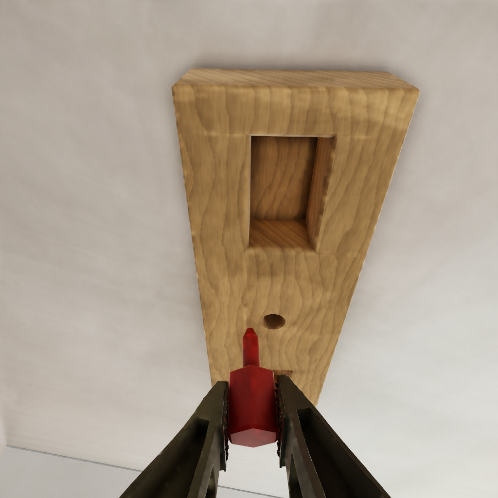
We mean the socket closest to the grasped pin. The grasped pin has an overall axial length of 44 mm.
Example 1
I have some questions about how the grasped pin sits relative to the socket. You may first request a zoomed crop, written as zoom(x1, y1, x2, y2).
zoom(200, 290, 310, 400)
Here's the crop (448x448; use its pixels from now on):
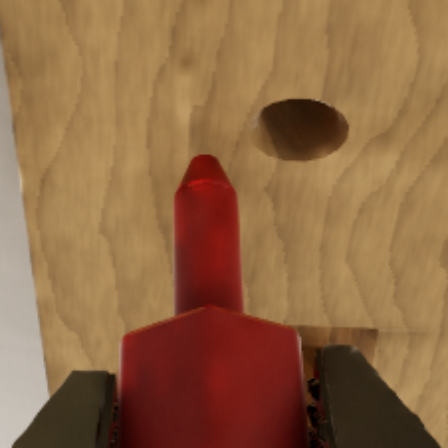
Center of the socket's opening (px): (298, 130)
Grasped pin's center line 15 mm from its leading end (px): (208, 285)
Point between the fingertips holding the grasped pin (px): (212, 404)
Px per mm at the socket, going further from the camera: 5.7
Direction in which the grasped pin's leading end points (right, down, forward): [-0.02, -0.63, 0.77]
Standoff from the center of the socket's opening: 2.4 mm
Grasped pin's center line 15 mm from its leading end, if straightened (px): (200, 285)
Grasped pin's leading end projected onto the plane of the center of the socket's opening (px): (205, 143)

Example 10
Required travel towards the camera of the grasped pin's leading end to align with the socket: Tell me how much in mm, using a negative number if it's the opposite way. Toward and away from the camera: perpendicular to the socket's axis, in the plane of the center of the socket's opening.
2.4

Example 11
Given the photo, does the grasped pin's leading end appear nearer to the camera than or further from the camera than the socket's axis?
Further

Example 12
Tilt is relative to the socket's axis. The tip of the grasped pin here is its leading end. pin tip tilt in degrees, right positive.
-3.2

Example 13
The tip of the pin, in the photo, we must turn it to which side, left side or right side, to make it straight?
right

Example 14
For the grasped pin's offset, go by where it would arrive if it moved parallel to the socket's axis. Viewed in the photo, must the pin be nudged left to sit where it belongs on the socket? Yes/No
No

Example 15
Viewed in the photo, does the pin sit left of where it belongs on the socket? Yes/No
Yes
